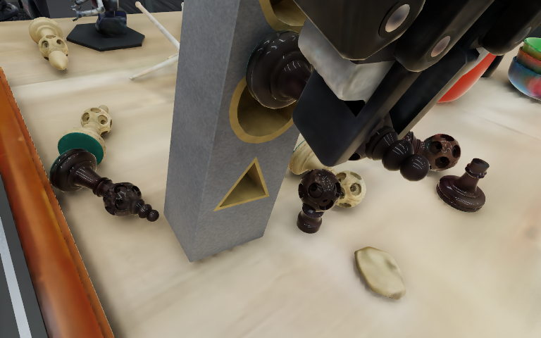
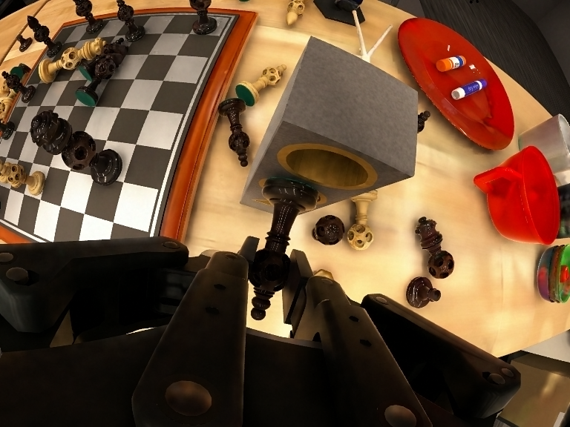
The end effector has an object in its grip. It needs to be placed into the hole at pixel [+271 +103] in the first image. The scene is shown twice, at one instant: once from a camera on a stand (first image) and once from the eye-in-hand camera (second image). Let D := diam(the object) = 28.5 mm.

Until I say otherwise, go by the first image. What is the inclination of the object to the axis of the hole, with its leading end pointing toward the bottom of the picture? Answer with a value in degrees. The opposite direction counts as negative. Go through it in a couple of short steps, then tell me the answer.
Leading end at (276, 66)
50 mm back along its center line: (372, 139)
If it were straight, that would be at (374, 137)
The difference has a component of 2.5 px toward the bottom of the picture
At about 3.58 px/mm, that's 2.5 / 3.58 = 0.7 mm
Its tail end leans asin(0.7 / 50) = 1° that way, so its leading end points toward the top of the picture
Answer: -1

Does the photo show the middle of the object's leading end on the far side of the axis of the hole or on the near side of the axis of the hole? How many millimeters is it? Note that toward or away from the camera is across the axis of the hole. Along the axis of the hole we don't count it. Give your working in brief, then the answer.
The first image: leading end at (276, 66), hole at (271, 103)
The second image: leading end at (292, 187), hole at (292, 192)
Let g be the gap along the axis, d the offset away from the first image's camera, and s the offset downward in the first image
s ≈ -12.4 mm
In the first image it looks -7.3 mm out along the axis: 0.73 g + 0.68 d + 0.04 s = -7.3
In the second image it looks -0.6 mm across the axis (right is positive): 0.74 d - 0.67 s = -0.6
Solving: g = 1.9 mm, d = -12.0 mm
Answer: 12.0 mm to the near side

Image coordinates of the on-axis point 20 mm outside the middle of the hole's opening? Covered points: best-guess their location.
(300, 127)

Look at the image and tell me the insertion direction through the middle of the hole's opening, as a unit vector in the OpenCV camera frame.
[-0.56, -0.60, 0.58]

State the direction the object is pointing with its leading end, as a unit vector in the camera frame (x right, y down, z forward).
[-0.55, -0.61, 0.58]

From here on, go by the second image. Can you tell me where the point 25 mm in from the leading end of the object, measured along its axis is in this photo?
(279, 235)

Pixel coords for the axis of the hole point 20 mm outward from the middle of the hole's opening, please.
(283, 226)

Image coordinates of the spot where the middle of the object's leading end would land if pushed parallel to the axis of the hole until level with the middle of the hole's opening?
(293, 183)

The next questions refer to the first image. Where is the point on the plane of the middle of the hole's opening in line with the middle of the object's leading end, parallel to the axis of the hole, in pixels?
(273, 64)
